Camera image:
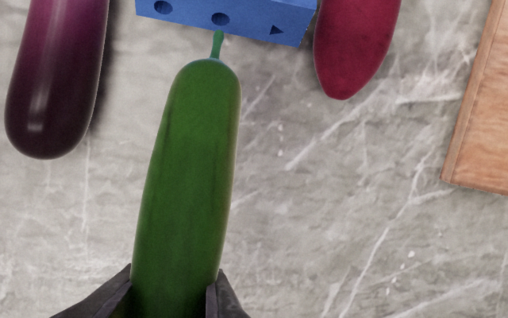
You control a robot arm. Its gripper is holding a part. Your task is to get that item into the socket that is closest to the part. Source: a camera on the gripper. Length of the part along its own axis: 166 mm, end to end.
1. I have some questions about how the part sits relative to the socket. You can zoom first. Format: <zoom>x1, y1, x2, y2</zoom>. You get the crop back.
<zoom>150, 0, 280, 130</zoom>
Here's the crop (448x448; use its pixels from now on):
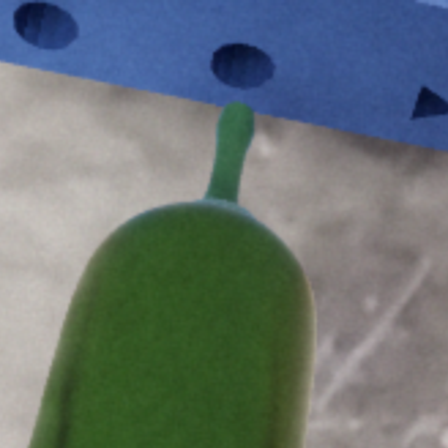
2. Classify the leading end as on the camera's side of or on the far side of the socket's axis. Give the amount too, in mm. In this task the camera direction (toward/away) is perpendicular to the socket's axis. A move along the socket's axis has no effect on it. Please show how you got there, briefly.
Leading end at (237, 115), socket at (242, 66)
Gap along the axis ≈ 11.9 mm
Pushed straight in, it lands at (249, 42)
Its miss has a component of 25.1 px towards the camera
Scale that way ≈ 5.12 px/mm
Offset = 25.1 / 5.12 = 4.9 mm
So: camera's side, 4.9 mm
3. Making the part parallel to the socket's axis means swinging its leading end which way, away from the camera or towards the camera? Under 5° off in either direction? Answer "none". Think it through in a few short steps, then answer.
If it were straight, the part would be seen about 52° from end-on
It's seen about 36° from end-on
Its tail end leans 52 - 36 = 16° towards the camera, so its leading end points away from the camera
So: towards
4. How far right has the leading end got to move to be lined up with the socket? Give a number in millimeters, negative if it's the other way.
-0.4
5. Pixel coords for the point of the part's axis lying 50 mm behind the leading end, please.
(187, 397)
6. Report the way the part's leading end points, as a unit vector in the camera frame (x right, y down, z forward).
[0.06, -0.78, 0.62]
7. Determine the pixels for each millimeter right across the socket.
7.5
